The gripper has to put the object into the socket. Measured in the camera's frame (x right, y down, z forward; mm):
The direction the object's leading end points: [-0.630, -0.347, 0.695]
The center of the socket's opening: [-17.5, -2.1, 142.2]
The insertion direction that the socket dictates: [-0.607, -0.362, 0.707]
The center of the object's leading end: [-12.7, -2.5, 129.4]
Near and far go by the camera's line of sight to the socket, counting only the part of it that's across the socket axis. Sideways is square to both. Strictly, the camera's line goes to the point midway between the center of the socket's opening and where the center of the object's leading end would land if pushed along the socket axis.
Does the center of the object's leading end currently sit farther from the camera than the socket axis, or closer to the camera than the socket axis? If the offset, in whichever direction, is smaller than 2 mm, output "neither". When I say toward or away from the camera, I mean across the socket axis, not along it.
Closer
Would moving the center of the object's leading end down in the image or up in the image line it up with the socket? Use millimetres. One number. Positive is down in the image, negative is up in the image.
2.3
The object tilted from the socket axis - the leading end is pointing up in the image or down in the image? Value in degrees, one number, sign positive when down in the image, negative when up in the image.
1
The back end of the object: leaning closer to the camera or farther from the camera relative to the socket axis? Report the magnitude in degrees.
Farther, 1°
